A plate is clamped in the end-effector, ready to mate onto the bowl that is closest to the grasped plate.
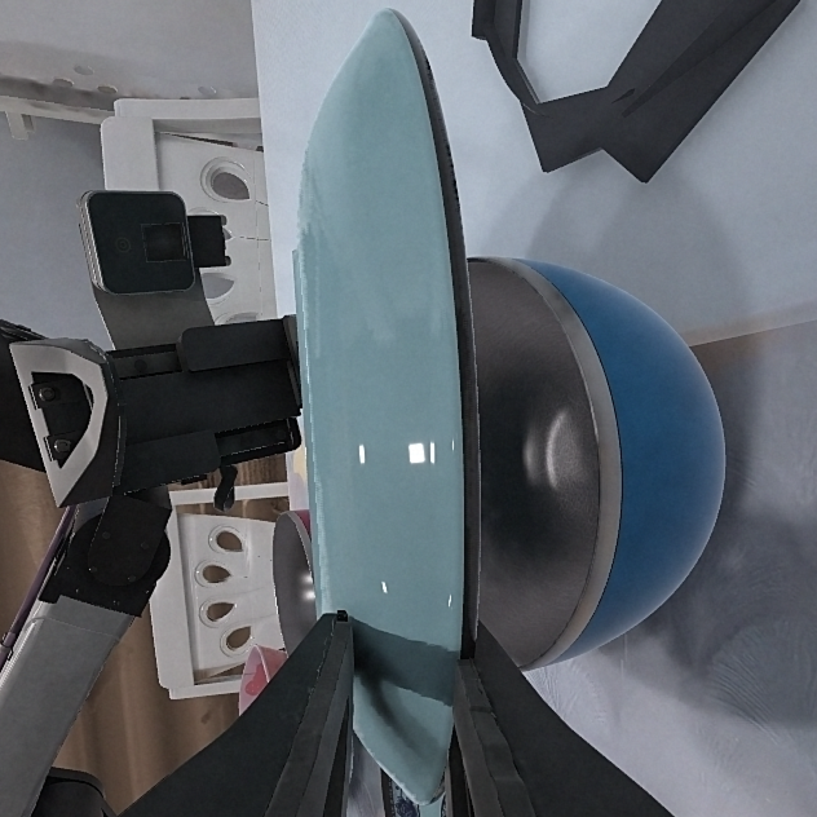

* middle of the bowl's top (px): [451, 471]
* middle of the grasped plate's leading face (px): [381, 437]
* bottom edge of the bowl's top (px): [463, 665]
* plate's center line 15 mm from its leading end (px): [327, 440]
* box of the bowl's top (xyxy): [373, 256, 601, 675]
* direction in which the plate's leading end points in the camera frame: [0.99, -0.07, 0.11]
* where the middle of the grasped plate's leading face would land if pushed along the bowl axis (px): [459, 432]
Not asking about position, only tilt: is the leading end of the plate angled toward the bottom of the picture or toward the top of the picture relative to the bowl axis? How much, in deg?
1° down
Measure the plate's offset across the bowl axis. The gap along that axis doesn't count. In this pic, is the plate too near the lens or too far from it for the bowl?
Too near
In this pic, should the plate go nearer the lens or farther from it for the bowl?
Farther
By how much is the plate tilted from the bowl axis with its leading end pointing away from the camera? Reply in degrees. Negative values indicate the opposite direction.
-16
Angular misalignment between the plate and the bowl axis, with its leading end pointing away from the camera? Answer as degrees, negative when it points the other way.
-16
